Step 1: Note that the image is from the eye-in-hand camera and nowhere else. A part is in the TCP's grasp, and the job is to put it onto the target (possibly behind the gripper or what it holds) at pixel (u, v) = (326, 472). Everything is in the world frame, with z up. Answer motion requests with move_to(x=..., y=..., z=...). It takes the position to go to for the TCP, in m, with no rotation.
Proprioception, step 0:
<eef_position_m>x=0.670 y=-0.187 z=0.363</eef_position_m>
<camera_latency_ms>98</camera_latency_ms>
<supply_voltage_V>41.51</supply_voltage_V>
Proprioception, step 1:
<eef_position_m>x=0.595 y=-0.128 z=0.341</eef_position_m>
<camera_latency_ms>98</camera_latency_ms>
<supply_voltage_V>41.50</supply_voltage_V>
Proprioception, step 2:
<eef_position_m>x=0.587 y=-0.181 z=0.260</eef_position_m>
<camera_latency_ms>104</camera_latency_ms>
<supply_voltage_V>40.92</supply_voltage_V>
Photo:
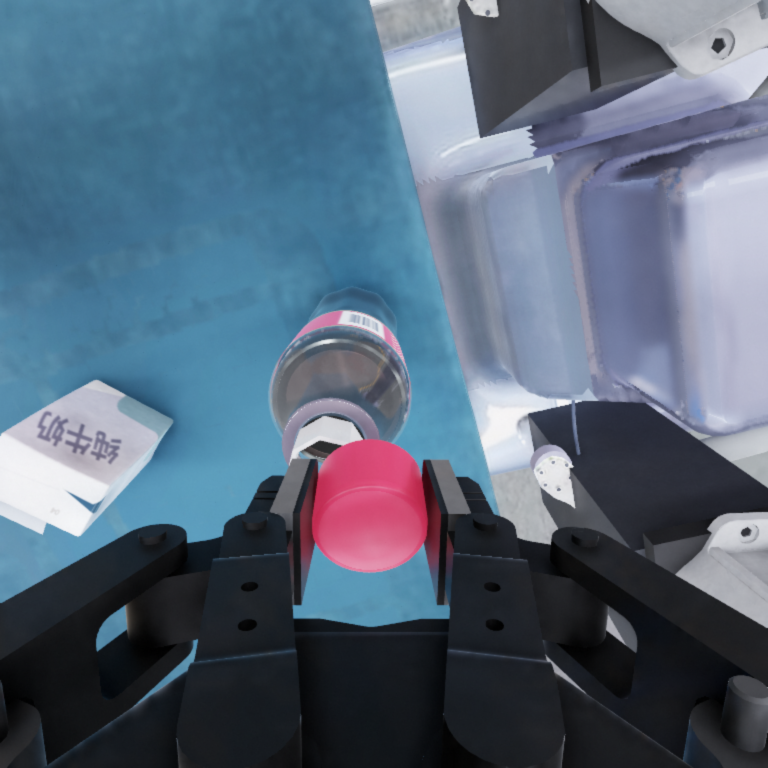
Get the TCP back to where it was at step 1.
move_to(x=0.595, y=-0.128, z=0.341)
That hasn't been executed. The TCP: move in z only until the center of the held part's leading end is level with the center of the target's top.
move_to(x=0.587, y=-0.181, z=0.248)
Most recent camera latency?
104 ms
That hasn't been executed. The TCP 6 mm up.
move_to(x=0.587, y=-0.181, z=0.266)
